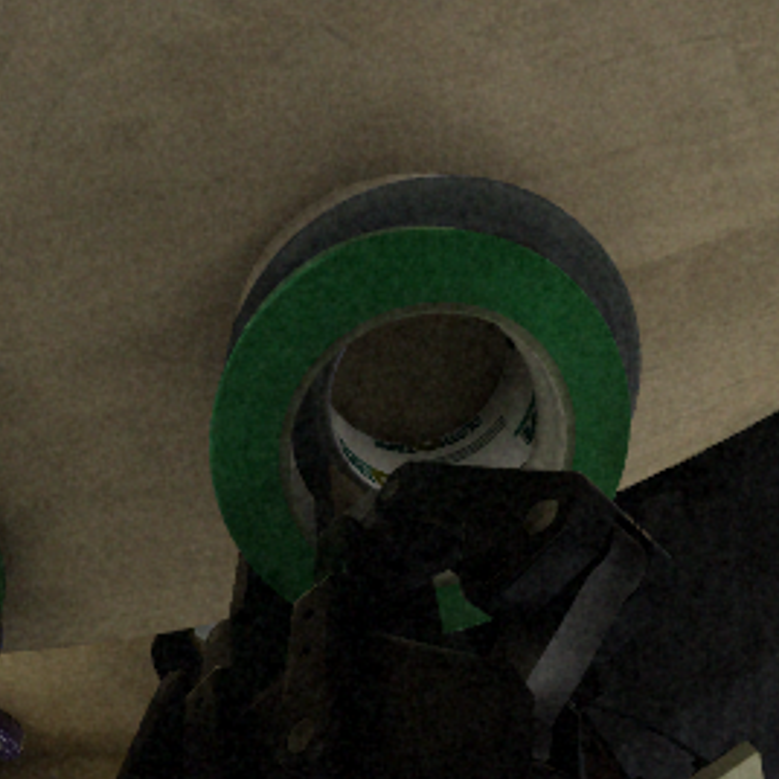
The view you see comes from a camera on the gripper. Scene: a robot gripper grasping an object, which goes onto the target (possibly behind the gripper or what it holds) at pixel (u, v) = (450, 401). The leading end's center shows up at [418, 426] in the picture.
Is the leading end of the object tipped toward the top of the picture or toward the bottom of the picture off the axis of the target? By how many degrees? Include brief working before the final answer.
Leading end at [418, 426]
20 mm back along its center line: [432, 450]
If it were straight, that would be at [435, 455]
The difference has a component of 5.3 px toward the top of the picture
At about 3.31 px/mm, that's 5.3 / 3.31 = 1.6 mm
Its back end leans asin(1.6 / 20) = 5° that way, so its leading end points toward the bottom of the picture
Answer: Down, 5 degrees
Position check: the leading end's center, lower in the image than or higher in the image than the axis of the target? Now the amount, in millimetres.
Lower, 3.4 mm
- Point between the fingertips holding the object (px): [307, 531]
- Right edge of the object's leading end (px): [599, 404]
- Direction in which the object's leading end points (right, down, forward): [-0.25, -0.04, 0.97]
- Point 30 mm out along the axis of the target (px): [481, 441]
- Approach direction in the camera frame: [-0.28, -0.12, 0.95]
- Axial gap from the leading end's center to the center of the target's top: 8.1 mm
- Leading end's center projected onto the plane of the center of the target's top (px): [412, 415]
